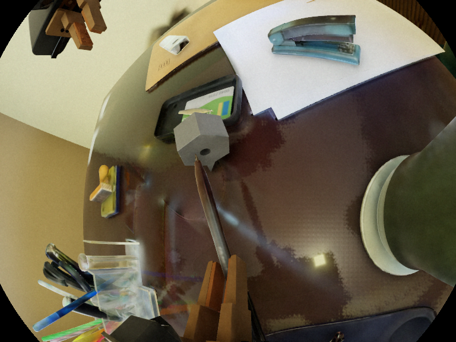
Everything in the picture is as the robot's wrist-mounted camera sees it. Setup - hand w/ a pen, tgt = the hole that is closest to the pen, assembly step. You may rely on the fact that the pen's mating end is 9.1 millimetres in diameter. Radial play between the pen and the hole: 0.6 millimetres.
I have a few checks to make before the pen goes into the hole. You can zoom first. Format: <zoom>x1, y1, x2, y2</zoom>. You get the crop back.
<zoom>150, 110, 250, 210</zoom>
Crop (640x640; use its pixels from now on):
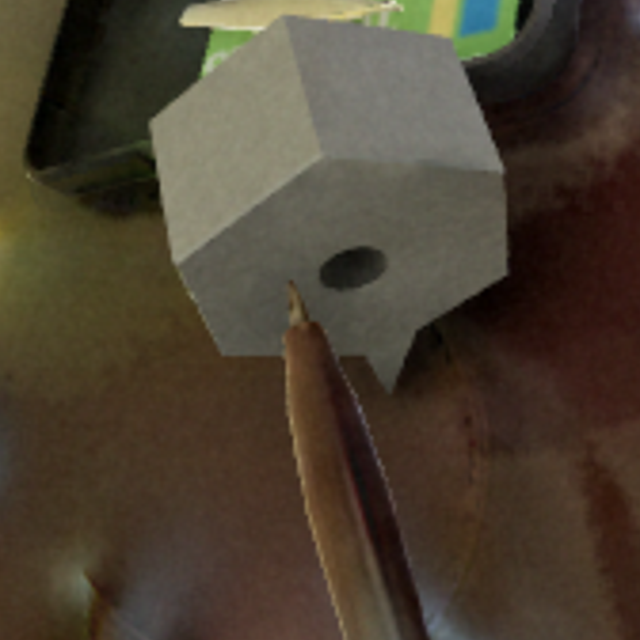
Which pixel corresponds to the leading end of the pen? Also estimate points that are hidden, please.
x=290, y=282
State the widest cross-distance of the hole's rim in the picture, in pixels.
72 px
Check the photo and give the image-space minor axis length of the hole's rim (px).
40 px
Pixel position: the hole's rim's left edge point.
x=318, y=278
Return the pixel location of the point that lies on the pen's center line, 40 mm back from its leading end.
x=362, y=548
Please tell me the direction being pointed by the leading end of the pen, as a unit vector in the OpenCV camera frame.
[-0.30, -0.86, 0.41]
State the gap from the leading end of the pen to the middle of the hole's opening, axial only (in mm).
2 mm
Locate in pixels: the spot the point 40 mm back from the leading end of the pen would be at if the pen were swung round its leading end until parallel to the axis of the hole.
x=360, y=547
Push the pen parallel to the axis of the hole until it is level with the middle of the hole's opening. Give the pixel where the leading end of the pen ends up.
x=286, y=269
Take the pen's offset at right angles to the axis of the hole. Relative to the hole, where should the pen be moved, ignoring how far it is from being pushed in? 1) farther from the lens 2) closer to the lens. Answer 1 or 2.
1
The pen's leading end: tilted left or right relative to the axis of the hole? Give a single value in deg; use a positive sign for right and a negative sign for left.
0
